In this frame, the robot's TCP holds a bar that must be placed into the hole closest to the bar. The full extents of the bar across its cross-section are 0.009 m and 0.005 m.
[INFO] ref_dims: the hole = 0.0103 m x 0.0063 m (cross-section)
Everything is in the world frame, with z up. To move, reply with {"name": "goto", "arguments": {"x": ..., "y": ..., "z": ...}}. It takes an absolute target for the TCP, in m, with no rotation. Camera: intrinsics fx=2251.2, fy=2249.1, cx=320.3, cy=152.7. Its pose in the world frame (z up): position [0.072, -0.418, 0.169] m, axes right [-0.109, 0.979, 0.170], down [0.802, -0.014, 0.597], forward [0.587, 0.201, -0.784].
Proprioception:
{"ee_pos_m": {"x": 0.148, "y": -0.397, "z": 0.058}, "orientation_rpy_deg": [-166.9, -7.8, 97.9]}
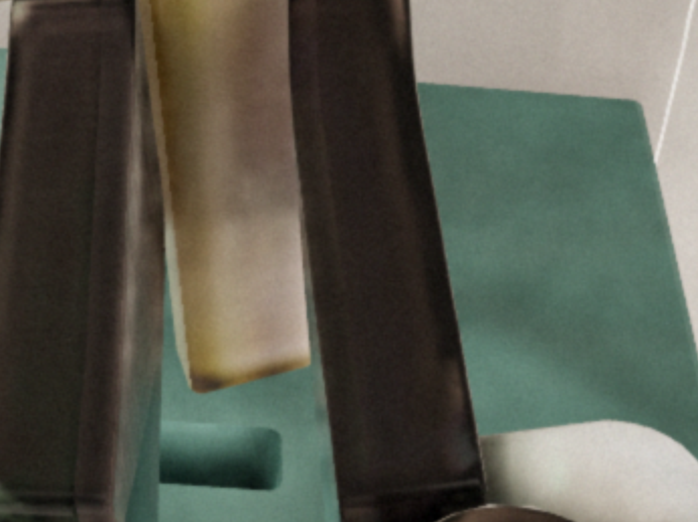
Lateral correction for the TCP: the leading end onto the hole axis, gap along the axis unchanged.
{"name": "goto", "arguments": {"x": 0.148, "y": -0.399, "z": 0.061}}
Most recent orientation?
[-166.9, -7.8, 97.9]
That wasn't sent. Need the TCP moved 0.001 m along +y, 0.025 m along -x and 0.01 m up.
{"name": "goto", "arguments": {"x": 0.123, "y": -0.396, "z": 0.068}}
